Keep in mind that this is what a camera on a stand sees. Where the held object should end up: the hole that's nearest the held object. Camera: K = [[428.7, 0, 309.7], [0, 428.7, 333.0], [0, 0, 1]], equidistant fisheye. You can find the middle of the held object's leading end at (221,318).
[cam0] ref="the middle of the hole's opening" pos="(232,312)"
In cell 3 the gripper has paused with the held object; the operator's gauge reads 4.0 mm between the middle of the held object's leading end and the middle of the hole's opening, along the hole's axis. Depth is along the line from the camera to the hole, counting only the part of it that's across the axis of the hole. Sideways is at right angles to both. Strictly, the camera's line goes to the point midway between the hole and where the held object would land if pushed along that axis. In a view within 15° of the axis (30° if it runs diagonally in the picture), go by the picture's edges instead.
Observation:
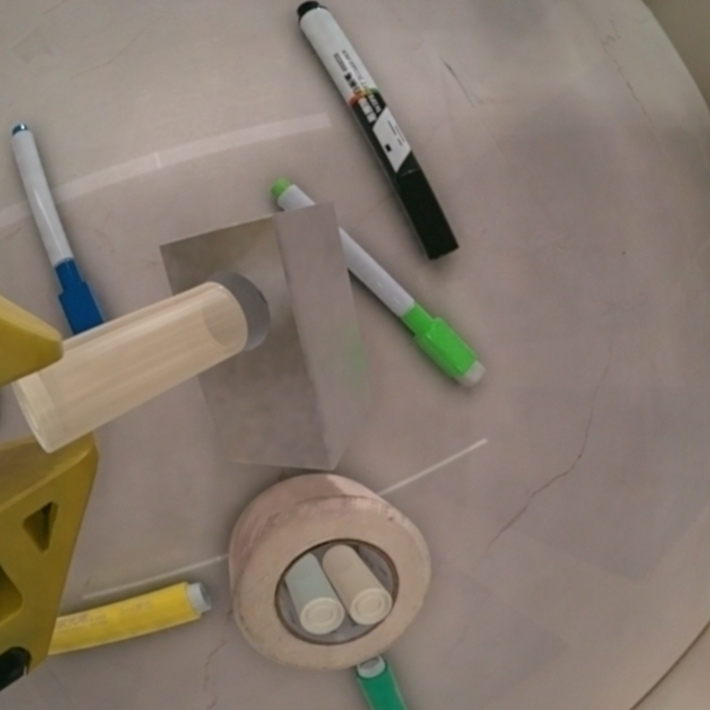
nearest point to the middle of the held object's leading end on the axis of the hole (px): (221,319)
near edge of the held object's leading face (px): (241,305)
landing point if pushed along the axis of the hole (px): (232,312)
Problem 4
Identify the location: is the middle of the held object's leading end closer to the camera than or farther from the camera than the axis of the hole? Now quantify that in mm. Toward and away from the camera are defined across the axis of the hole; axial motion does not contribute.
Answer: farther, 0.1 mm
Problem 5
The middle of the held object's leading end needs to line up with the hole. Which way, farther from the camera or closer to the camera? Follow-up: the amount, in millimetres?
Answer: closer, 0.1 mm
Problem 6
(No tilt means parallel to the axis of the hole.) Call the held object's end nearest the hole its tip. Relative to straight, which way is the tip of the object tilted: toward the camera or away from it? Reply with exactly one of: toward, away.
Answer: toward
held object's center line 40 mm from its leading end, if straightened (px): (59,418)
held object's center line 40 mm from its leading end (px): (31,407)
